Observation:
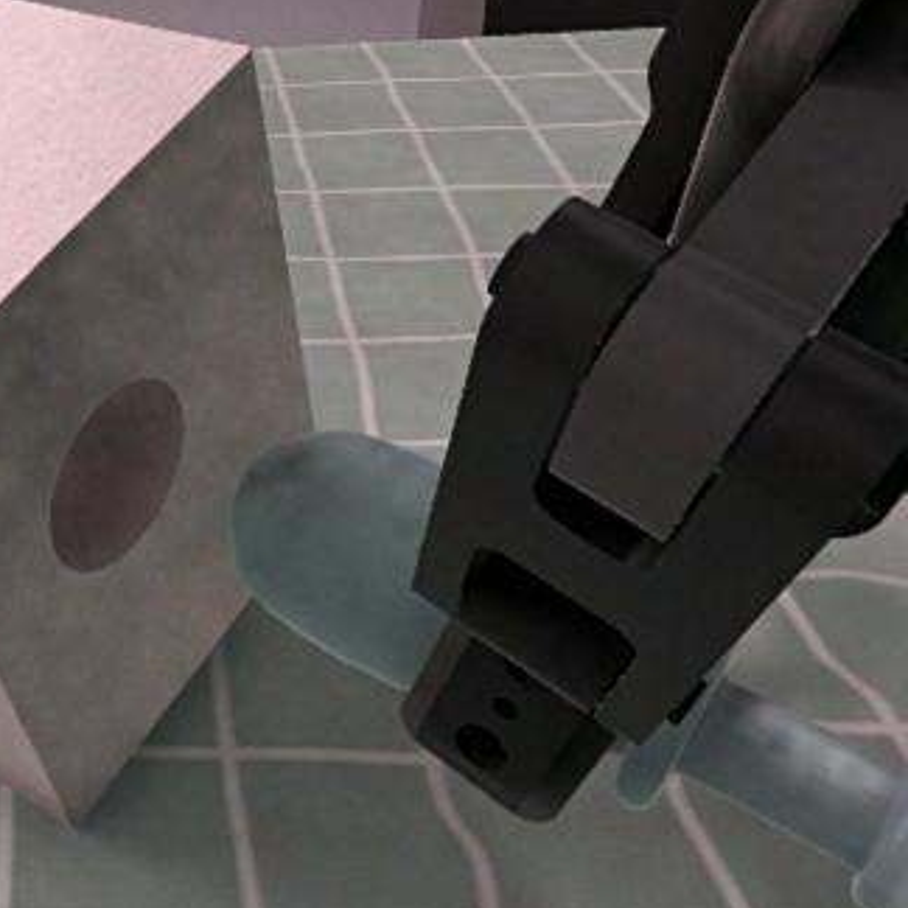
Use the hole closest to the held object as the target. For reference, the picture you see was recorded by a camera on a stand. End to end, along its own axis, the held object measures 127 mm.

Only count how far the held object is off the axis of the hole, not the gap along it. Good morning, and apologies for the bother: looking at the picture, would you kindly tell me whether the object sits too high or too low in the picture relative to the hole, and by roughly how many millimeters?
Too high, by 6.6 mm

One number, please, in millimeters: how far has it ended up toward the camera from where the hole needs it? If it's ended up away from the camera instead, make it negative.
-10.7 mm

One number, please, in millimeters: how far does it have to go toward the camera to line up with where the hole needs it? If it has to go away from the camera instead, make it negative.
+10.7 mm

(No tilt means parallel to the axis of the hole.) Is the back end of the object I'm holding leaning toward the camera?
No.

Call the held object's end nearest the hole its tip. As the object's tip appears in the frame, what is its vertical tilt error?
Tip tilted up
